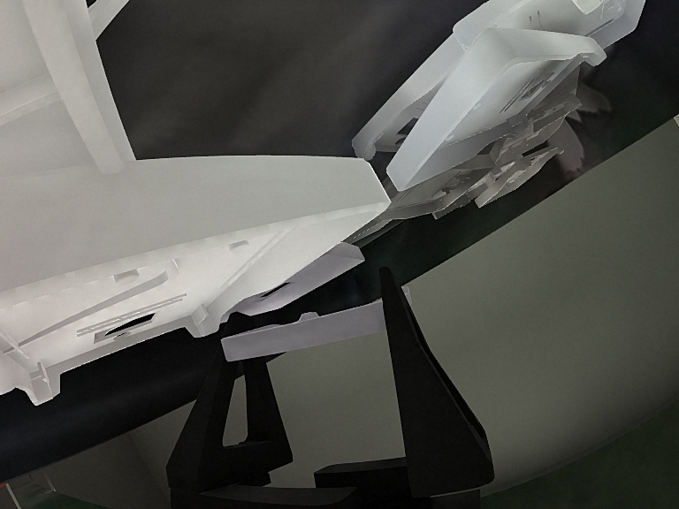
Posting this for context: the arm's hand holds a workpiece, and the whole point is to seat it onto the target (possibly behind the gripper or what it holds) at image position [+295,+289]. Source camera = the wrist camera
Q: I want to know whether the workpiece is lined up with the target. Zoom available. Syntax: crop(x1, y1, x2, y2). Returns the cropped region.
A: crop(130, 60, 510, 440)
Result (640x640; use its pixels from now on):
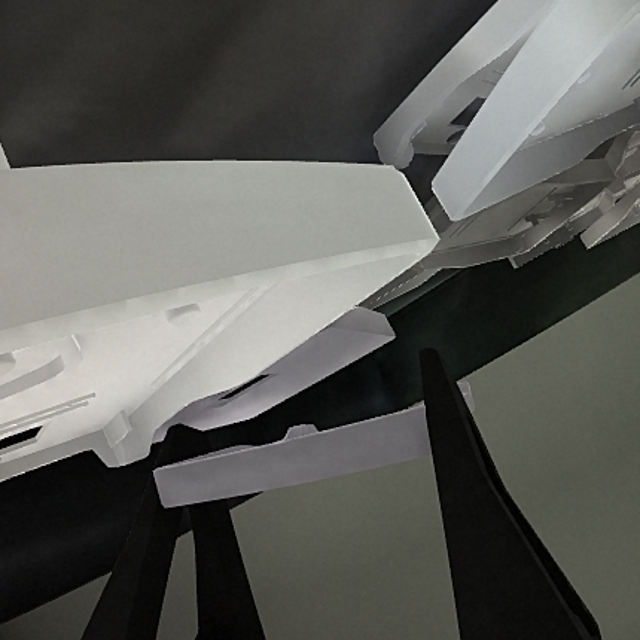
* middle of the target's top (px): [278, 386]
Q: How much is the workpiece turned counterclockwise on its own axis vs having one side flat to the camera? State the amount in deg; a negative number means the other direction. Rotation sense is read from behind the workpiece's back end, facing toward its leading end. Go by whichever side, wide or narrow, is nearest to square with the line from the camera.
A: 21
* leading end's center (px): [336, 419]
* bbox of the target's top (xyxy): [113, 325, 398, 453]
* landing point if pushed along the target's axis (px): [307, 364]
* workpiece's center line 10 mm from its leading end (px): [345, 453]
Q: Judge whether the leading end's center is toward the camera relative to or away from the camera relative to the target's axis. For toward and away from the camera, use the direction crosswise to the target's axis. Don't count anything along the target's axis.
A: toward
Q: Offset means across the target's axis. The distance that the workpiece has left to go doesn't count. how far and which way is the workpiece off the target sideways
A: 10.5 mm right
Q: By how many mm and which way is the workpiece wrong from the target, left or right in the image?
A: 10.5 mm right
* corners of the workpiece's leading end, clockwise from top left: [145, 469], [293, 426], [469, 380], [421, 403]
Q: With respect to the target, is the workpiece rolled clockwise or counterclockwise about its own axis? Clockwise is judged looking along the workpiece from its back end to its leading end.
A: counterclockwise
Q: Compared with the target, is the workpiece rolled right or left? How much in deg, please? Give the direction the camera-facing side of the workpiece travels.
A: left, 3 deg
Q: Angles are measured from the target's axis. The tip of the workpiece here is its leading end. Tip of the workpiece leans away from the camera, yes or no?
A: No
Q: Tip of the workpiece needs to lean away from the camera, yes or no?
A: Yes
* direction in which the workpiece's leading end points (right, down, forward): [-0.26, -0.96, 0.12]
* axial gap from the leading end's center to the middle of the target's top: 17.4 mm
